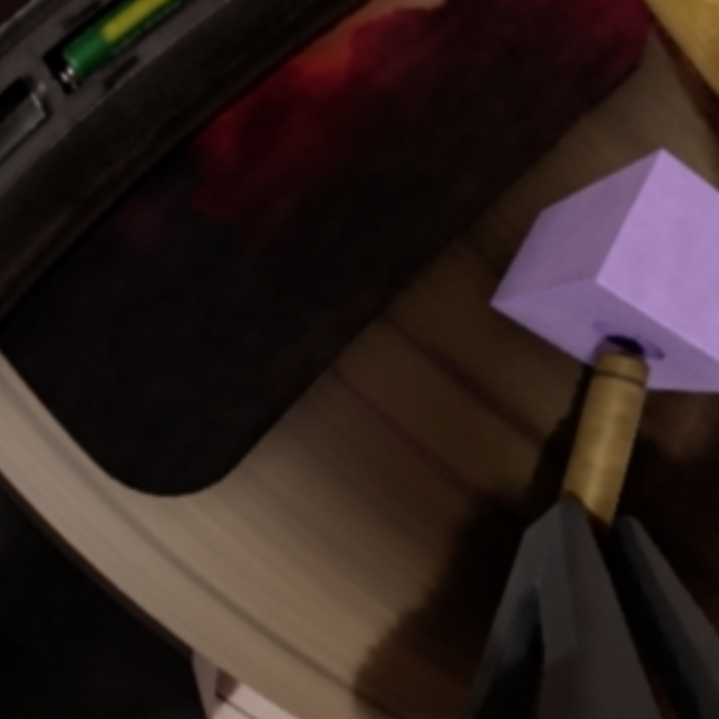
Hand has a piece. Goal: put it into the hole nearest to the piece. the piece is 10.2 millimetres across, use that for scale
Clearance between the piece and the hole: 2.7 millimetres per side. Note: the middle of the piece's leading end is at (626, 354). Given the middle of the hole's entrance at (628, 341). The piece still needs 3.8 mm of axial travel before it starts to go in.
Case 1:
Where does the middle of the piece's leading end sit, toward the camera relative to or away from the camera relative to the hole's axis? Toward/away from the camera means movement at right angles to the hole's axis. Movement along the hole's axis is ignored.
toward
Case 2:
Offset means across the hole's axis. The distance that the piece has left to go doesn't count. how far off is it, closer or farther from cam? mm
closer, 5.0 mm
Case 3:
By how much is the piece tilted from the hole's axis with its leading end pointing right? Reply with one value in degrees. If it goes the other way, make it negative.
-10.3
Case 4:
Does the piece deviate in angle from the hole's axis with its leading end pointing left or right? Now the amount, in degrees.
left, 10.3 deg
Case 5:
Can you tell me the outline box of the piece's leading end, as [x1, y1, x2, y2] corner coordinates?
[600, 345, 652, 363]
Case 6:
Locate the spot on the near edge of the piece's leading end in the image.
(629, 348)
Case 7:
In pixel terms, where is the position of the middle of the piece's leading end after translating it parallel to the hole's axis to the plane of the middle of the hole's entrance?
(634, 336)
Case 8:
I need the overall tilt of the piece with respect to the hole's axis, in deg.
10.3 deg
